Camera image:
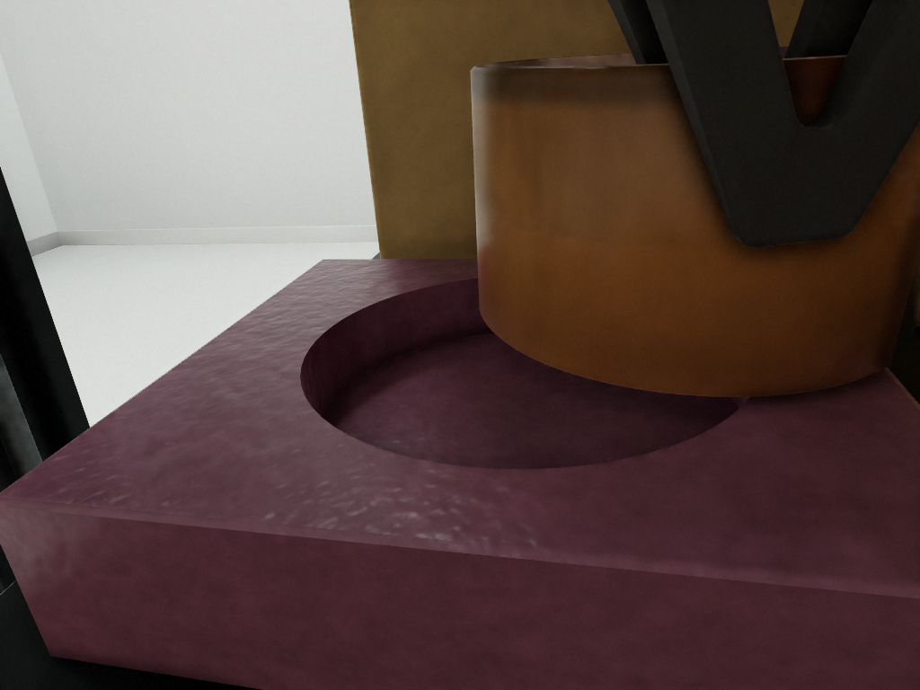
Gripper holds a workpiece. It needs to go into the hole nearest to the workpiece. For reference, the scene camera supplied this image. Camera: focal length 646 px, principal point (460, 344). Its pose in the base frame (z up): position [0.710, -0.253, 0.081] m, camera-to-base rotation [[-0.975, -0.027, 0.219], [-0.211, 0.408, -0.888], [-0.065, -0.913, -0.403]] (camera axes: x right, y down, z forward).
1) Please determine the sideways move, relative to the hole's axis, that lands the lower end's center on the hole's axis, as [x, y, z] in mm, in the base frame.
[30.3, 20.4, 0.0]
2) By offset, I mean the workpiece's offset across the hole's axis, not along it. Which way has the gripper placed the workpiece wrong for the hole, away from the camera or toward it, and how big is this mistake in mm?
Away from the camera, 20 mm.
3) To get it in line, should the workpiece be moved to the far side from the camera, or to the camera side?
To the camera side, 20 mm.
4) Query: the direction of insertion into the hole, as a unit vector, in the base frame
[0.00, 0.00, -1.00]
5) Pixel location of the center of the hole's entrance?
(521, 342)
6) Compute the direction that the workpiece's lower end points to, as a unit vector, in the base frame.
[0.02, -0.01, -1.00]
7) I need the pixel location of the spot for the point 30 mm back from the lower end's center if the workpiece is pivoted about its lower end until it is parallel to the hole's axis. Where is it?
(687, 155)
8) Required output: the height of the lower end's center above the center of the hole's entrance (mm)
1 mm
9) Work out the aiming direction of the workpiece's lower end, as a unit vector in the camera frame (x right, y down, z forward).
[0.05, 0.91, 0.42]
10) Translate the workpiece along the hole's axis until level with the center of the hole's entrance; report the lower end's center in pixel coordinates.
(675, 307)
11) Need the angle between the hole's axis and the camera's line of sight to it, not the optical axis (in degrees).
66 deg
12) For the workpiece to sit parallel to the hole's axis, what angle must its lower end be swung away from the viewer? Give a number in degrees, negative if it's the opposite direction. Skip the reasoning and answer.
-1
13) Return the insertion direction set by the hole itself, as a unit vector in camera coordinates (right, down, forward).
[0.07, 0.91, 0.40]
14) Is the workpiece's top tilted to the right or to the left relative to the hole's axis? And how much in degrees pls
Right, 1 deg
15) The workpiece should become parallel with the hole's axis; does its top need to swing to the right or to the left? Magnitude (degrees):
Left, 1 deg
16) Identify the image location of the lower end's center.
(676, 301)
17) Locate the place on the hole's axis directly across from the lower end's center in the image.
(521, 335)
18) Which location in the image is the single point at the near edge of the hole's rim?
(484, 468)
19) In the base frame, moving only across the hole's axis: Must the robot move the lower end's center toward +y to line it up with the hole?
Yes
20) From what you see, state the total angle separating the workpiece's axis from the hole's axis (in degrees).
1 deg
